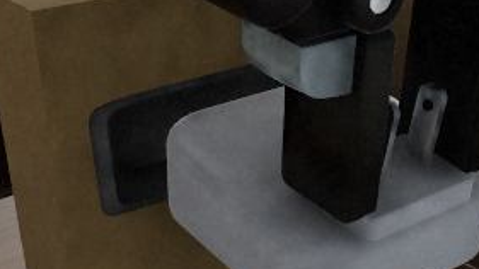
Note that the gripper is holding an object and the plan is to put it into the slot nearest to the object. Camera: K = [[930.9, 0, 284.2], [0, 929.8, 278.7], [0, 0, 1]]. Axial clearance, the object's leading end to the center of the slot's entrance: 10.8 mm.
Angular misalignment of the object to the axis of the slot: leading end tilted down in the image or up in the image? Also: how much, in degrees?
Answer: Up, 4°
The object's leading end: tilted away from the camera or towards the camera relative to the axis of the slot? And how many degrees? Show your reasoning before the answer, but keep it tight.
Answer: Leading end at [251, 130]
50 mm back along its center line: [391, 227]
If it were straight, that would be at [389, 205]
The difference has a component of 14.5 px away from the camera
At about 3.12 px/mm, that's 14.5 / 3.12 = 4.6 mm
Its rear end leans asin(4.6 / 50) = 5° that way, so its leading end points towards the camera
Answer: Towards, 5°
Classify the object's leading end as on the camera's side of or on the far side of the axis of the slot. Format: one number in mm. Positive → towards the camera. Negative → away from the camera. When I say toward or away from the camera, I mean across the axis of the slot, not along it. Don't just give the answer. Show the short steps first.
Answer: Leading end at [251, 130], slot at [227, 126]
Gap along the axis ≈ 10.8 mm
Pushed straight in, it lands at [226, 117]
Its miss has a component of 5.6 px towards the camera
Scale that way ≈ 3.16 px/mm
Offset = 5.6 / 3.16 = 1.8 mm
Answer: 1.8
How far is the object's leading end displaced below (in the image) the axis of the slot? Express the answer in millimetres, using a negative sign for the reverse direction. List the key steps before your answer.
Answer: Leading end at [251, 130], slot at [227, 126]
Gap along the axis ≈ 10.8 mm
Pushed straight in, it lands at [226, 117]
Its miss has a component of 7.8 px up in the image
Scale that way ≈ 4.01 px/mm
Offset = 7.8 / 4.01 = 1.9 mm
Answer: -1.9
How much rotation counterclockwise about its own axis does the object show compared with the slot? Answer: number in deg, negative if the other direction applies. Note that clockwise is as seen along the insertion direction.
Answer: 0
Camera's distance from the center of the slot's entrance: 23.8 cm
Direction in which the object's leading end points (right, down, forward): [-0.61, -0.50, 0.61]
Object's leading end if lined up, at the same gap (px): [252, 140]
